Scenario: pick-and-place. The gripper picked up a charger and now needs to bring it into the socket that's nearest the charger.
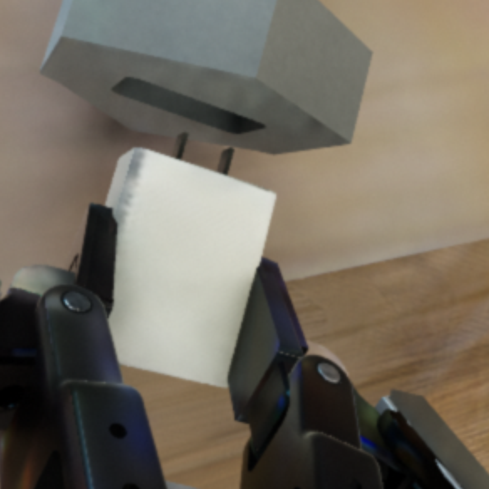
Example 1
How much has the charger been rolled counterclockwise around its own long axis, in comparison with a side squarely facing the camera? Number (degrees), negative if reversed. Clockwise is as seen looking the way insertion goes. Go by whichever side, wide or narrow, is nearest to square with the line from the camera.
-16

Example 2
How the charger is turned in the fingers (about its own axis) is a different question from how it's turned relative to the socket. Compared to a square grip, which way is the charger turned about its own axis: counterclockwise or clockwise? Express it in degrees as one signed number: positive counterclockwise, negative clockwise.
-1

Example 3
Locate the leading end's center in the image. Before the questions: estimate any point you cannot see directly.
(206, 141)

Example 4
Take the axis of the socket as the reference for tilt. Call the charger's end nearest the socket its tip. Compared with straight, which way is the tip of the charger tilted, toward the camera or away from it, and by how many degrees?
Away from the camera, 3°

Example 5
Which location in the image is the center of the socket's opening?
(187, 108)

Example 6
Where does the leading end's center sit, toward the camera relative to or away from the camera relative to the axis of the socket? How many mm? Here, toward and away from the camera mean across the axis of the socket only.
2.8 mm toward

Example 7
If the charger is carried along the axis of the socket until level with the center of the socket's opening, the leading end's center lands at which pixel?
(213, 113)

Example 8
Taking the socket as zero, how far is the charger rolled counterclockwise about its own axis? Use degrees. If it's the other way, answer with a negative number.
+2

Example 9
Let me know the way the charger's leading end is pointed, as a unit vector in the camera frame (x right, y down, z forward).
[0.25, -0.94, 0.23]

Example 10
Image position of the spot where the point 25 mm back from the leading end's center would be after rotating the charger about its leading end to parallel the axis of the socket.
(179, 236)
